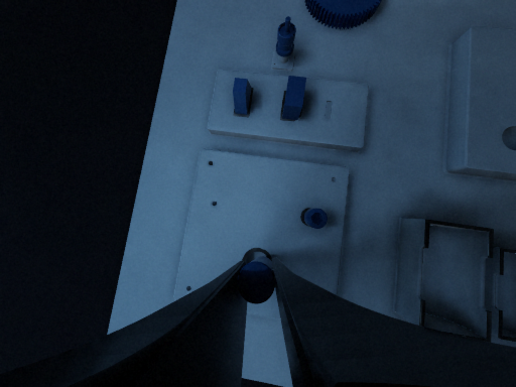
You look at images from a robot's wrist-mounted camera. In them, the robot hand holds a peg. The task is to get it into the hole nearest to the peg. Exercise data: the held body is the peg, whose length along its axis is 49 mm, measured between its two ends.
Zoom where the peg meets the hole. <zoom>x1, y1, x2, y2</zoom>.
<zoom>180, 220, 310, 350</zoom>
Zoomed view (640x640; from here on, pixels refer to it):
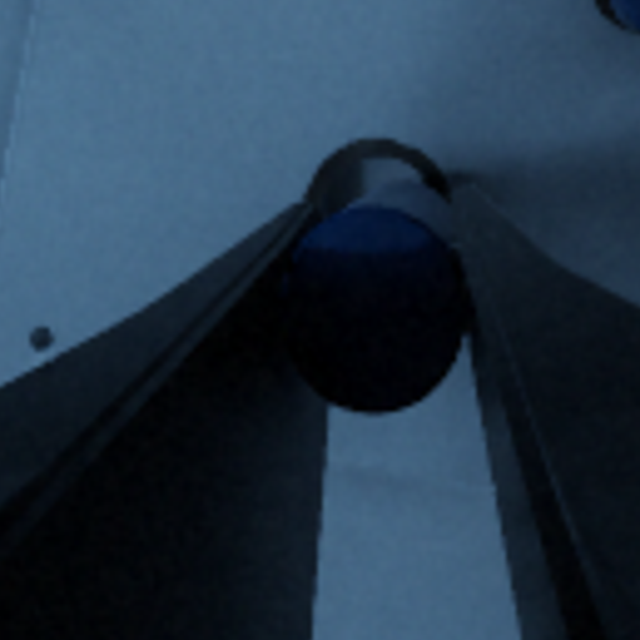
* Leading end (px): (404, 240)
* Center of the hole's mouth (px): (379, 219)
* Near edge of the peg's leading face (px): (410, 180)
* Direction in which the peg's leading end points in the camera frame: [0.08, 0.30, 0.95]
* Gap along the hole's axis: 0.2 cm
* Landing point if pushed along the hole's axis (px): (404, 235)
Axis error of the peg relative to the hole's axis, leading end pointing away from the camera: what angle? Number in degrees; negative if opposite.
12
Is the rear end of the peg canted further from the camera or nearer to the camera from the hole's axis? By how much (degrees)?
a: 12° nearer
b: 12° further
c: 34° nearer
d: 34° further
a
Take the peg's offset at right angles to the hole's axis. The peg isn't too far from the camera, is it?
Yes, it is.
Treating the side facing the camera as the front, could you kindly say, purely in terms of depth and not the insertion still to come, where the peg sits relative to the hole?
Behind it
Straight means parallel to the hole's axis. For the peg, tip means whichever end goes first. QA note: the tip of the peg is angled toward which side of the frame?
Right
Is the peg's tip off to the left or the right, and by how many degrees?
The right, 3°
